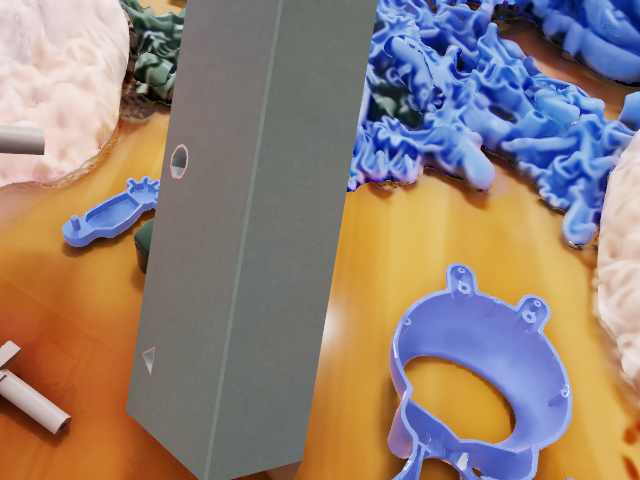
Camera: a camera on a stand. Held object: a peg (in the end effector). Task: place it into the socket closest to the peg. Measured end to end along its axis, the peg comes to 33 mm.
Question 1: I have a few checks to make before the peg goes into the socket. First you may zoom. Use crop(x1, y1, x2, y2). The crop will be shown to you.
crop(0, 10, 260, 270)
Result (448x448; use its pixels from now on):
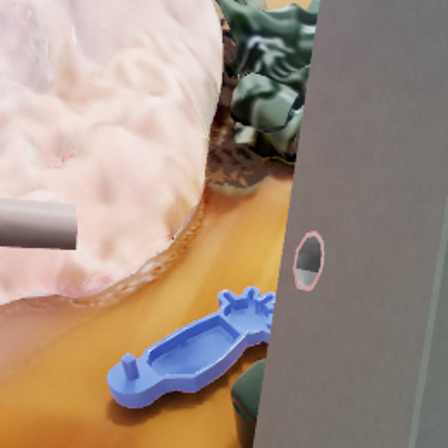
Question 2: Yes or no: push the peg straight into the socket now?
No. Swing the peg's tail end 8° toward the top of the picture and 9° to the near side, pivoting on its leading end. Move the peg 2.1 mm toward the top of the picture and 1.7 mm to the near side. Then push it straight in.
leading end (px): [75, 228]
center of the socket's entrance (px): [308, 261]
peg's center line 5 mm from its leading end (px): [31, 225]
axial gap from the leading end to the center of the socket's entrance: 32.5 mm
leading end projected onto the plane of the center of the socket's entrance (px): [301, 274]
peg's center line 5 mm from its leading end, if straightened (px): [32, 220]
